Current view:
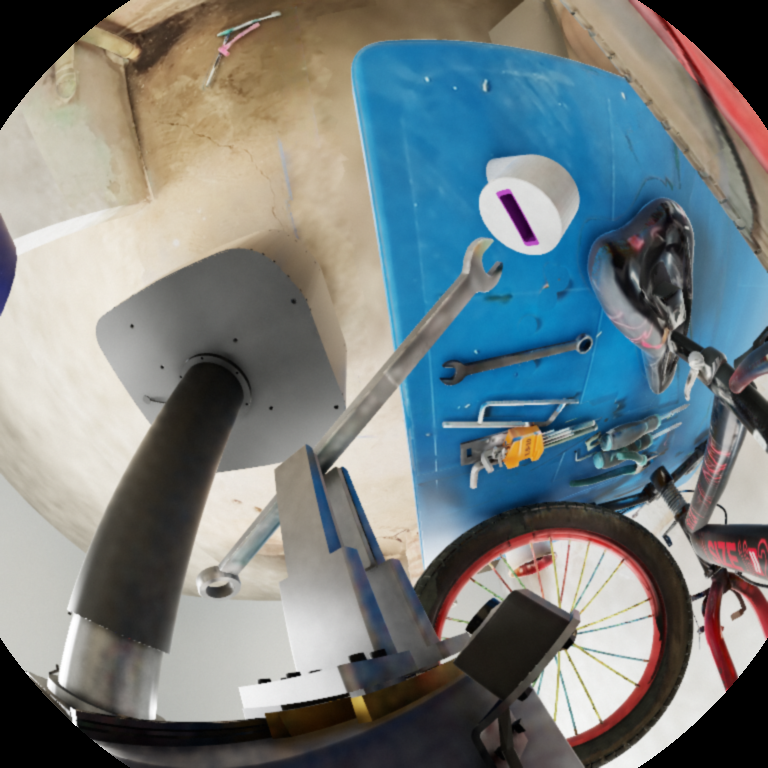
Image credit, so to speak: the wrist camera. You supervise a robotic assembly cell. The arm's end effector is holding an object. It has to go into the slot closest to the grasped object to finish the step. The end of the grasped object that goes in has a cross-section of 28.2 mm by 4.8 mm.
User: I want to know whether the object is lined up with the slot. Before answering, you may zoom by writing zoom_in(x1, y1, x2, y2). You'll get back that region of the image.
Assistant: zoom_in(360, 110, 660, 410)
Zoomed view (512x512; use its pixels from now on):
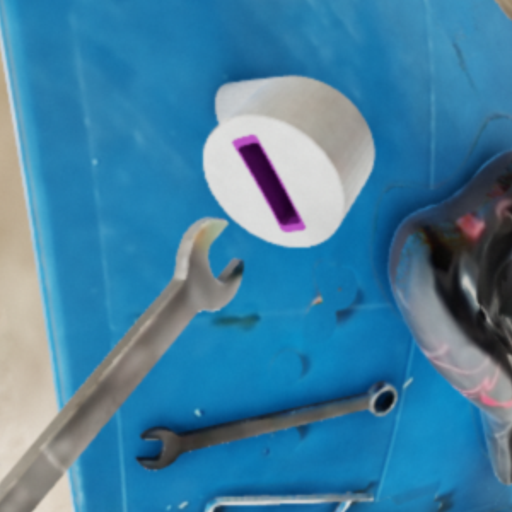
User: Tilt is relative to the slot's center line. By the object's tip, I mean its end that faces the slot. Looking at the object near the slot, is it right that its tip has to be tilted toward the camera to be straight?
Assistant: No
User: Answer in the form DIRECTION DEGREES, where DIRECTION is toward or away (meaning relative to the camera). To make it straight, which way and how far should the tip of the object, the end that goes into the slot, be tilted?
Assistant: away 3
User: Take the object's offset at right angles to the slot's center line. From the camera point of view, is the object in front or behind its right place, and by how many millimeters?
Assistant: Behind, 3.2 mm
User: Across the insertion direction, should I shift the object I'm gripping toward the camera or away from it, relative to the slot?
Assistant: I should shift it toward the camera.
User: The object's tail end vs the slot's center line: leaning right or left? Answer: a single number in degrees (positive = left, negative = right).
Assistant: +1
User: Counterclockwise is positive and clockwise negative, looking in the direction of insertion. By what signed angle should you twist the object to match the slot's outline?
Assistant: +12°
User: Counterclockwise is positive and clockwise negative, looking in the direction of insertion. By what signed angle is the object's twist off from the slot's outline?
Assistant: -12°
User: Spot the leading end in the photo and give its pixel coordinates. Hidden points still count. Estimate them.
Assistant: (231, 241)
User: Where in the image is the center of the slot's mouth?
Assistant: (270, 185)
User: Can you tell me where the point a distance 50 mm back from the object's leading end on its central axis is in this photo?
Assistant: (138, 351)
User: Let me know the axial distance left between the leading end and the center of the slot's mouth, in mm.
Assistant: 29.7 mm
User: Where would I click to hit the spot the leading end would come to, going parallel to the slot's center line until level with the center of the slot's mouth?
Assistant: (270, 193)
